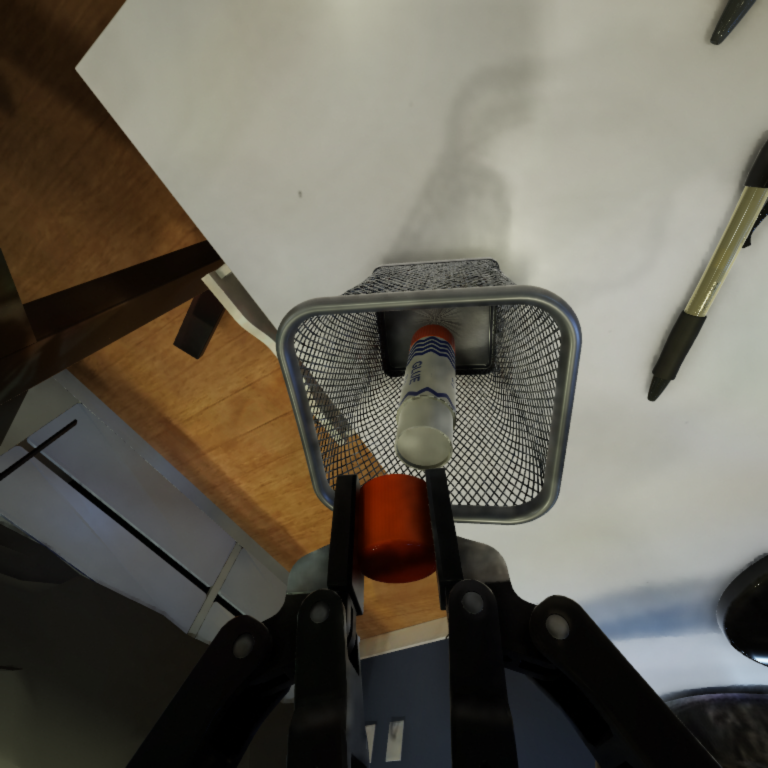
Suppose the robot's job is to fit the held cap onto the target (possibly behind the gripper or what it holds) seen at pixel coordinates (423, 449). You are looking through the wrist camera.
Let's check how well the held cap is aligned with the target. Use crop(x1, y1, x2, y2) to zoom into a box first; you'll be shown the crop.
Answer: crop(300, 390, 530, 620)
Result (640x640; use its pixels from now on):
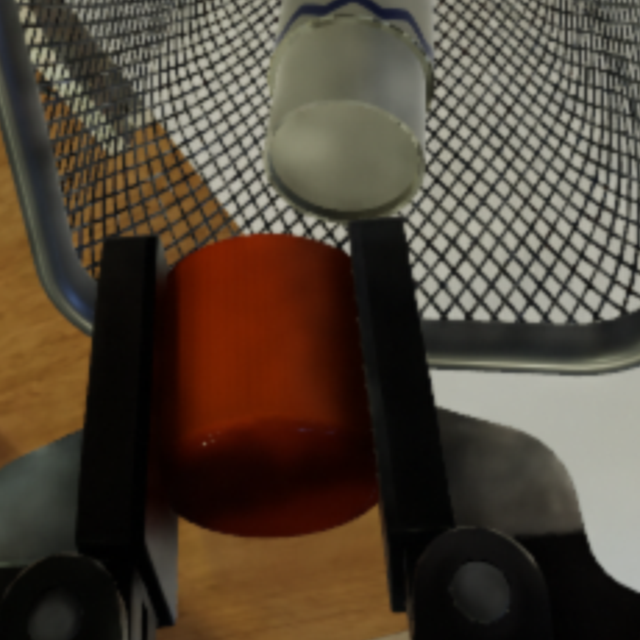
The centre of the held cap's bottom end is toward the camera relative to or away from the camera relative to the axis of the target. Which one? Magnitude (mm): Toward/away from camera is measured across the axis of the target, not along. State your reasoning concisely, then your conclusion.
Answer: Leading end at (265, 297), target at (343, 164)
Gap along the axis ≈ 24.5 mm
Pushed straight on, it lands at (286, 171)
Its miss has a component of 15.3 px away from the camera
Scale that way ≈ 5.27 px/mm
Offset = 15.3 / 5.27 = 2.9 mm
=> away, 2.9 mm
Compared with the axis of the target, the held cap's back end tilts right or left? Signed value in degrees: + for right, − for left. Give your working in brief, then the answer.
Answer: Leading end at (265, 297)
20 mm back along its center line: (272, 449)
If it were straight, that would be at (242, 432)
The difference has a component of 31.2 px right
At about 8.9 px/mm, that's 31.2 / 8.9 = 3.5 mm
Its back end leans asin(3.5 / 20) = 10° that way, so its leading end points left
=> 10
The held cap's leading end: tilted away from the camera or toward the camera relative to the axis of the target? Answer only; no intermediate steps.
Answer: toward
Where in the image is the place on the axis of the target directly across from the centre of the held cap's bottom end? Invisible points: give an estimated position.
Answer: (330, 291)
